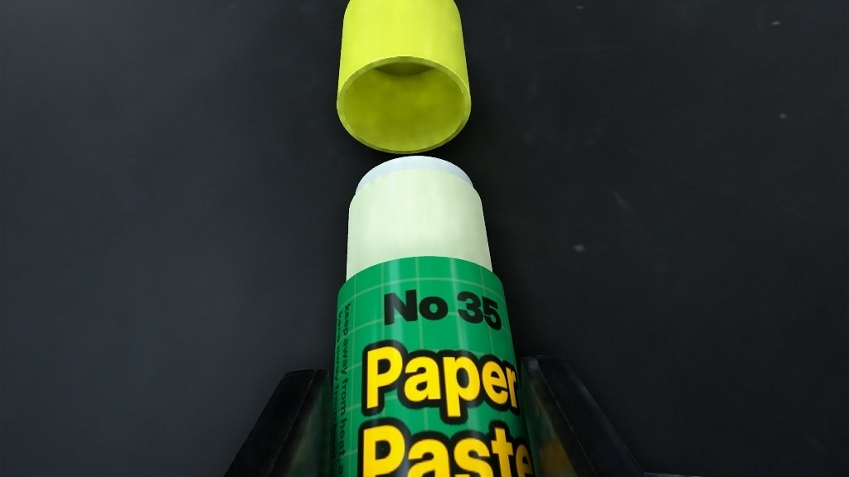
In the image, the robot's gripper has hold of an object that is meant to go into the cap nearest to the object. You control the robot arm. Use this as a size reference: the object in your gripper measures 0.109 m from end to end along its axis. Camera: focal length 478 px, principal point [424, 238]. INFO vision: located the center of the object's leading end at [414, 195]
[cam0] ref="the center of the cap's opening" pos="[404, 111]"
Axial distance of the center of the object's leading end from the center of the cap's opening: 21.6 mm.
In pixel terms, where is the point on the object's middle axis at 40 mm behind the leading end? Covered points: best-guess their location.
[426, 384]
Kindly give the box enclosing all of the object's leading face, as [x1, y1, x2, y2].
[355, 153, 473, 229]
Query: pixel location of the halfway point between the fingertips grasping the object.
[428, 418]
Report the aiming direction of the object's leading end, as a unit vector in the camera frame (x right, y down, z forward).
[-0.06, -0.82, 0.57]
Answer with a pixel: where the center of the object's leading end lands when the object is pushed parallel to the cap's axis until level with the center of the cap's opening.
[412, 119]
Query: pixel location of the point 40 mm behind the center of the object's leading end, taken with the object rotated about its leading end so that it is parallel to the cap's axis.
[421, 390]
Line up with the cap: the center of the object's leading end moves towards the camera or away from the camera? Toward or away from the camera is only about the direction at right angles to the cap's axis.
Towards
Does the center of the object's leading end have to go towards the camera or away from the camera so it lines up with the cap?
Towards
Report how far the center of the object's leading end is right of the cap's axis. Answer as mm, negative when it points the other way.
1.7
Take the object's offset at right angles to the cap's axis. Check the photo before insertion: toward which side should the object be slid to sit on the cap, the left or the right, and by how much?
The left, 1.7 mm
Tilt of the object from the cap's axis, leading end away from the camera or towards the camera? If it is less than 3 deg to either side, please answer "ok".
Away
